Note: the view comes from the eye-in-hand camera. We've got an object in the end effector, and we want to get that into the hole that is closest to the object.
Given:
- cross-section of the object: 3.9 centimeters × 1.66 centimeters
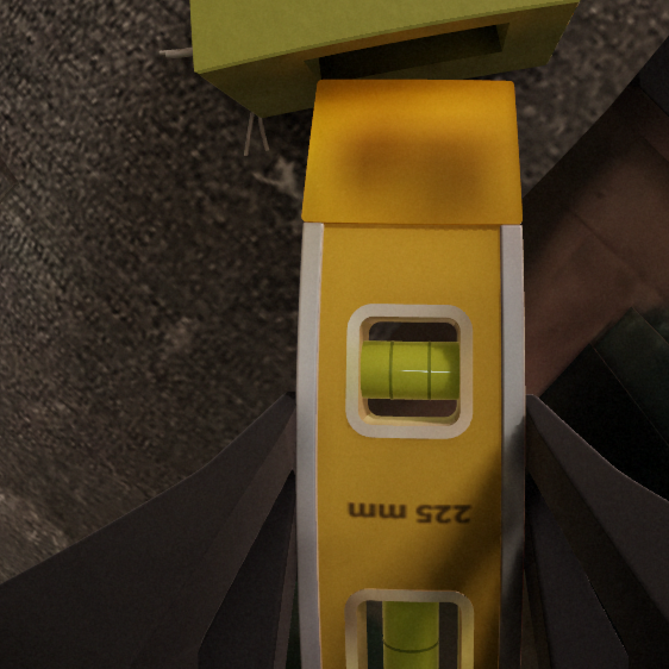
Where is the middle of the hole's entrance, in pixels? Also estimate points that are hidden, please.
x=409, y=55
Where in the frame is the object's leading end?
x=415, y=87
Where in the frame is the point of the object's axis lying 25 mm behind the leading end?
x=413, y=207
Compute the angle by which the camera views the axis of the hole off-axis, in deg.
72
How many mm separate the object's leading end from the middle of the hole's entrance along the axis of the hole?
7.1 mm
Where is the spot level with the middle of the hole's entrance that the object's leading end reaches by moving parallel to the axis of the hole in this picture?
x=409, y=54
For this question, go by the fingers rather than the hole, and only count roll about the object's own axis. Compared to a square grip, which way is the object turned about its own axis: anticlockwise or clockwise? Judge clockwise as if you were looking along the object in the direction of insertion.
anticlockwise
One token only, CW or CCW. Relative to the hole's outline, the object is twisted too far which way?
CW
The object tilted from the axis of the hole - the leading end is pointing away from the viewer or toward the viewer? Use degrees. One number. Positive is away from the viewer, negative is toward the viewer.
+11
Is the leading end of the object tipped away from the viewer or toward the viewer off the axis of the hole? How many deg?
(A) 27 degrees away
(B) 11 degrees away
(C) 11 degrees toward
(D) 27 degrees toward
B
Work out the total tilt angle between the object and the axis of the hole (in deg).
15
